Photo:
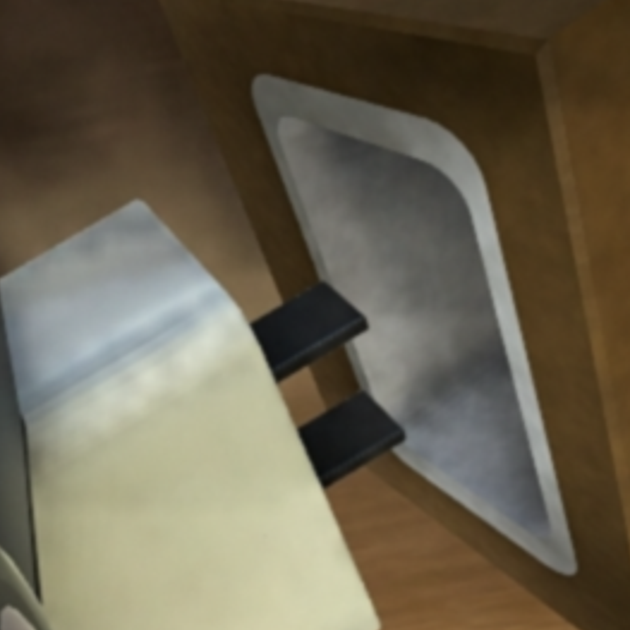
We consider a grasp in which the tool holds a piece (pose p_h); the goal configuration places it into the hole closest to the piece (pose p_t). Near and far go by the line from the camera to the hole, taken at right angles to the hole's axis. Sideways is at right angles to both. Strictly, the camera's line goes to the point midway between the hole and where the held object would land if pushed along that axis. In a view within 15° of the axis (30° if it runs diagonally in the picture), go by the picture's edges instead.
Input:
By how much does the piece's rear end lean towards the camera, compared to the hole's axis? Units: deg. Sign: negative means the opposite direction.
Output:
-6
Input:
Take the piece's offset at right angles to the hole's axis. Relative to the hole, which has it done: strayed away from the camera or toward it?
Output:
toward
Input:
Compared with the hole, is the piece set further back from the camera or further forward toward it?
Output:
Further forward
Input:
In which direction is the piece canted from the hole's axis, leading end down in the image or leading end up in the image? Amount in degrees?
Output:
6° down
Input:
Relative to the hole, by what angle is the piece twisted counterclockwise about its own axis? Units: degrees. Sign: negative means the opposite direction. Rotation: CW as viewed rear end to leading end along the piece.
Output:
-3
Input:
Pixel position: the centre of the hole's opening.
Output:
(414, 333)
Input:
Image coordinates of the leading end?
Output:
(366, 360)
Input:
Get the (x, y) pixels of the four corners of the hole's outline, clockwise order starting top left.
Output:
(267, 109), (460, 172), (557, 552), (386, 432)
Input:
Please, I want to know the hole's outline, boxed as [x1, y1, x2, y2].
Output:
[267, 109, 557, 552]
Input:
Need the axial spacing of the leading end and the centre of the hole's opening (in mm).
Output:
5.5
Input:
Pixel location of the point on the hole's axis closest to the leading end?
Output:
(363, 372)
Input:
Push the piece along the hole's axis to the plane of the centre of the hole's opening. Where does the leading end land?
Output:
(419, 321)
